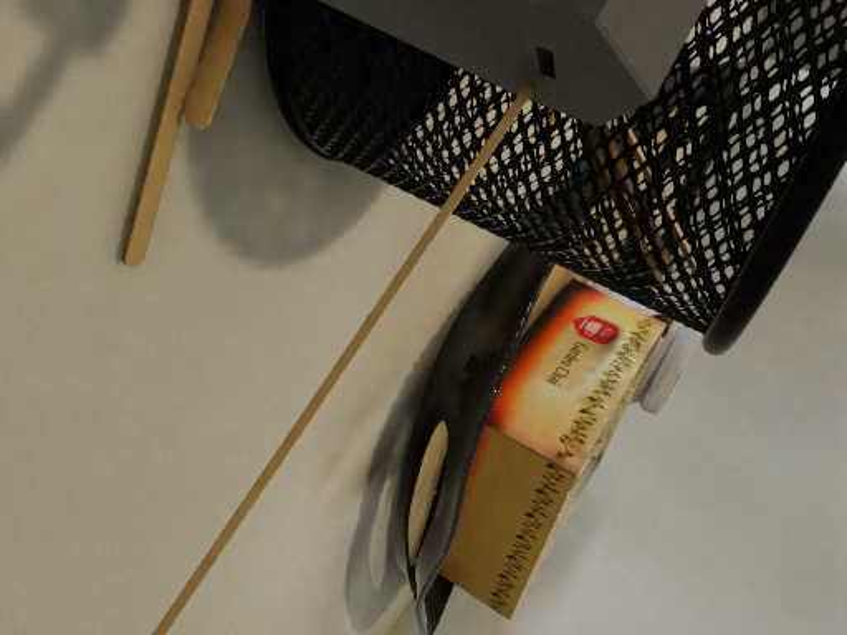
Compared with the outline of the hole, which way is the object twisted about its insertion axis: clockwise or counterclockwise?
It's twisted clockwise.

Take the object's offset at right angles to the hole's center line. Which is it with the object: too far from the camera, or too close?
Too far from the camera, 5.1 mm.

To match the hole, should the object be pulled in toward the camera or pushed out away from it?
Pulled in

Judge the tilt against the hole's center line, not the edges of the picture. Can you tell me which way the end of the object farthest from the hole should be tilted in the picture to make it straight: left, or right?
Right

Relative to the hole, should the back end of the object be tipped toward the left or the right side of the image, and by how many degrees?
Toward the right side, 5 degrees

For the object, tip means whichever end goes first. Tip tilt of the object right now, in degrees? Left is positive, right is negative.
-5°
